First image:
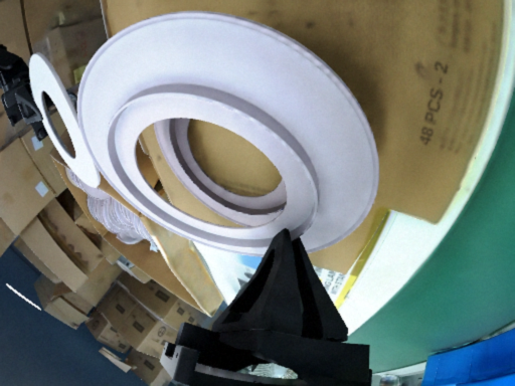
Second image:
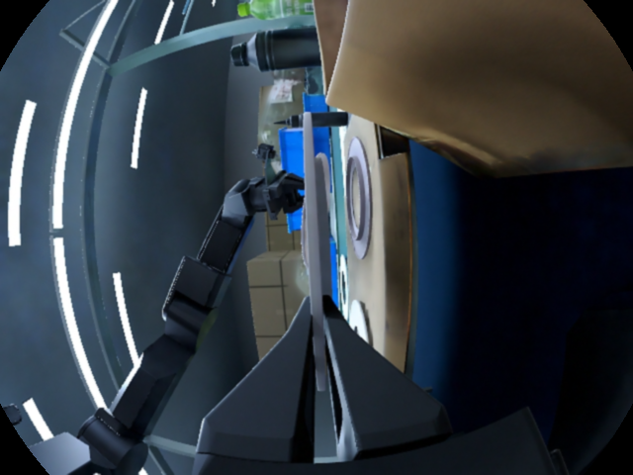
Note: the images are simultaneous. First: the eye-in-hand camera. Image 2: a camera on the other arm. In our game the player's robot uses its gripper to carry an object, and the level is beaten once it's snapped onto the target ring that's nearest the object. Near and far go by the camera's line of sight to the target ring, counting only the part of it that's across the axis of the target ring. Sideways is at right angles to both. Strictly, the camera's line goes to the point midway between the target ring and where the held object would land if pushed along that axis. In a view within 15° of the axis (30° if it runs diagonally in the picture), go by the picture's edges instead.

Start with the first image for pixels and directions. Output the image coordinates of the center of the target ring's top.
(226, 158)

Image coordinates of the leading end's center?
(205, 184)

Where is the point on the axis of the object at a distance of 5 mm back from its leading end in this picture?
(202, 190)

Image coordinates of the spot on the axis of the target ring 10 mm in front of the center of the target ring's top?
(219, 164)

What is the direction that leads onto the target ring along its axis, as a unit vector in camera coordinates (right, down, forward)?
[0.44, -0.63, 0.64]

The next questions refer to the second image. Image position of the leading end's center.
(319, 211)

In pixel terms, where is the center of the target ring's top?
(352, 198)

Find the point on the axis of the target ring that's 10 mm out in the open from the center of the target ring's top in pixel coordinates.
(345, 198)

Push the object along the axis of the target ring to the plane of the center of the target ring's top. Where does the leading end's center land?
(350, 210)

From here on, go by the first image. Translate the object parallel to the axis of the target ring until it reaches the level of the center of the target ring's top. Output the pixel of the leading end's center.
(245, 143)

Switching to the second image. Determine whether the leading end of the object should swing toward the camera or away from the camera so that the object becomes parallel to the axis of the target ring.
Away

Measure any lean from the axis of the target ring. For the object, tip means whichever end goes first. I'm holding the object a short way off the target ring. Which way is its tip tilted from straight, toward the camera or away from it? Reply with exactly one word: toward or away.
toward

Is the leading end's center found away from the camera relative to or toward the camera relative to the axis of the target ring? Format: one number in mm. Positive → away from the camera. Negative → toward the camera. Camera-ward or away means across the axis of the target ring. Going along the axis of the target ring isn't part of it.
20.2

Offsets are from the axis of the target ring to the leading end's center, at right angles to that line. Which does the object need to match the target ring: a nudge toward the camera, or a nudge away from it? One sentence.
It needs a nudge toward the camera.

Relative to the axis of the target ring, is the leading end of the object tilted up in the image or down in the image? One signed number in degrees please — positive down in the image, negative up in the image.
9

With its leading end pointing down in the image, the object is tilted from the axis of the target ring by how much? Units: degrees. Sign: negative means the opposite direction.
9

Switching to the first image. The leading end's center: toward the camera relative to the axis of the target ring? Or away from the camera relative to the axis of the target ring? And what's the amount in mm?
Toward, 28.2 mm

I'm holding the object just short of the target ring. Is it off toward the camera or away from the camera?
It's off toward the camera.
